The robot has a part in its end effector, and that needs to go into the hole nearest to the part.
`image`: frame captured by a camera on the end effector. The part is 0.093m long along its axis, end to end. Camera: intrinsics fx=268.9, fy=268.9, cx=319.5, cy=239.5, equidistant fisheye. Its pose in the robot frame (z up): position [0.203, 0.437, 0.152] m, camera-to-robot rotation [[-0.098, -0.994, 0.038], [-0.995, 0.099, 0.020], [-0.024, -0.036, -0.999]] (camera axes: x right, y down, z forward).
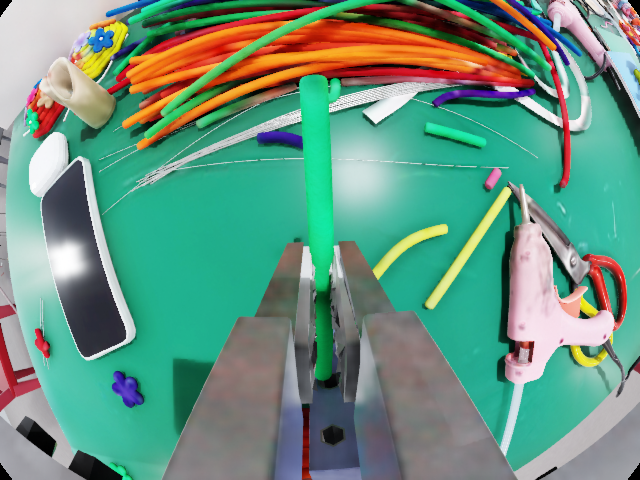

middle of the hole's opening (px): (329, 380)
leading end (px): (323, 375)
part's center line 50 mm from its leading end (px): (319, 252)
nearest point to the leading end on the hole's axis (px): (329, 376)
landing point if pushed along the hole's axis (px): (323, 380)
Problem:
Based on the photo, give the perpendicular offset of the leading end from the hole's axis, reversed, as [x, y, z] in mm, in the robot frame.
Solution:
[-0.1, -2.1, 0.4]
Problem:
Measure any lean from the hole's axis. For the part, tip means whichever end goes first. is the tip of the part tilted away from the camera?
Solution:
yes
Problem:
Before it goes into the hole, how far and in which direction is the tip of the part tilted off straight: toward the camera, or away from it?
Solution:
5° away from the camera
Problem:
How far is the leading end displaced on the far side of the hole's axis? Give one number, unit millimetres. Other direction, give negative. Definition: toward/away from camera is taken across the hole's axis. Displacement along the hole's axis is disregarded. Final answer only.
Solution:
+0.6
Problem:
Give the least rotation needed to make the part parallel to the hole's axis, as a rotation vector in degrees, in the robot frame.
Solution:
[-2, 4, 4]
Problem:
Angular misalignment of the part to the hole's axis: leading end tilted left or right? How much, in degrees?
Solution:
left, 4 deg
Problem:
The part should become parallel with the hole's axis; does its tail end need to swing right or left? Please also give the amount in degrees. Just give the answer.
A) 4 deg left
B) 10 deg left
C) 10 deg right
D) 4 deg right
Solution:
A
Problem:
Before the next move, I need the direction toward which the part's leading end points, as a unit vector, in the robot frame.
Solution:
[-0.90, 0.07, -0.44]
